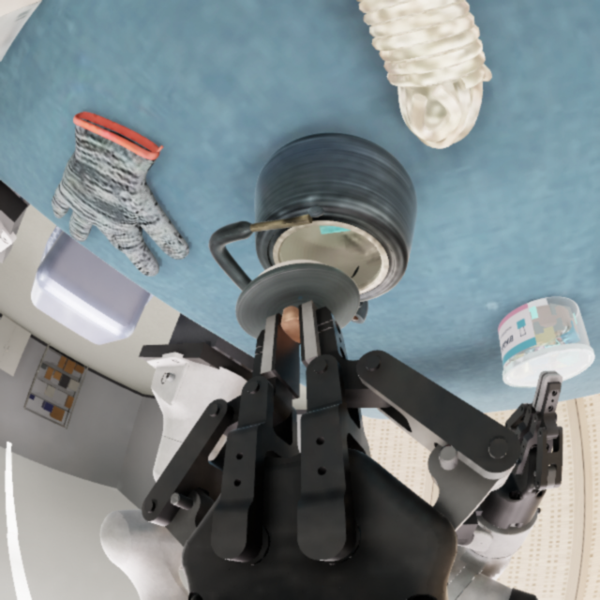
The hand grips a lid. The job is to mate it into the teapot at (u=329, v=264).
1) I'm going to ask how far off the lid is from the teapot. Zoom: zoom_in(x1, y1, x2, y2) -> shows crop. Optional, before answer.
zoom_in(150, 130, 420, 400)
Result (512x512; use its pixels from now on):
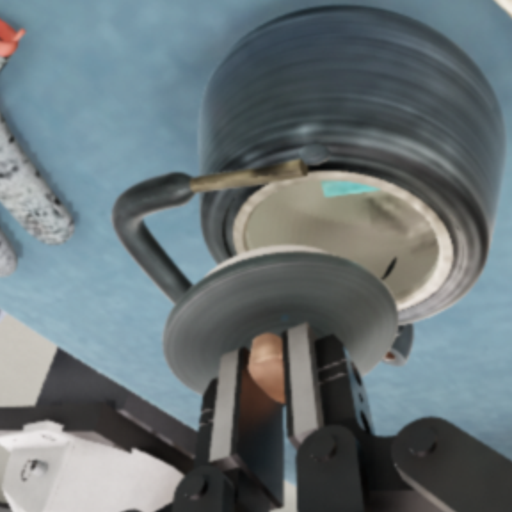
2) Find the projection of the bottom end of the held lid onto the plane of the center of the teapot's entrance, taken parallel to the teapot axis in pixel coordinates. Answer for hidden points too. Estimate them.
(285, 269)
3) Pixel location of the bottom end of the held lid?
(276, 309)
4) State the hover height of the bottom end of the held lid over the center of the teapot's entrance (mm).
14 mm
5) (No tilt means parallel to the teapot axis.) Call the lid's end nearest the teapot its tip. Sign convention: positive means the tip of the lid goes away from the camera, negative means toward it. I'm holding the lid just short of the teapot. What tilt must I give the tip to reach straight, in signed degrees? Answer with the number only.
-9
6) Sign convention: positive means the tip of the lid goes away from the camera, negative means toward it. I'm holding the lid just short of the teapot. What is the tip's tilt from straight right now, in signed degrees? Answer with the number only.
9
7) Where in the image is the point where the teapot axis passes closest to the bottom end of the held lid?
(334, 296)
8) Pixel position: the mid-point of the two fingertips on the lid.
(282, 380)
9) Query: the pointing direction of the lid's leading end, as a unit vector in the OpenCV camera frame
[-0.14, -0.77, 0.62]
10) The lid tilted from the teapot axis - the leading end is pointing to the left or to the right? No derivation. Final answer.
left
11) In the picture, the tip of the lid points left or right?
left
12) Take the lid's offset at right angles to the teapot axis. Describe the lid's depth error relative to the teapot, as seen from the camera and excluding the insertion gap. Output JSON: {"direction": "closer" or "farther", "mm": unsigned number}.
{"direction": "farther", "mm": 11}
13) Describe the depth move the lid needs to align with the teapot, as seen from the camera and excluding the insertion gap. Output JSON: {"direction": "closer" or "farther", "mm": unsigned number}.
{"direction": "closer", "mm": 11}
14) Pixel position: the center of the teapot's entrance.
(341, 254)
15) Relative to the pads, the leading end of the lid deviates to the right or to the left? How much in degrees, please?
0°
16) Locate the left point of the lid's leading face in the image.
(187, 312)
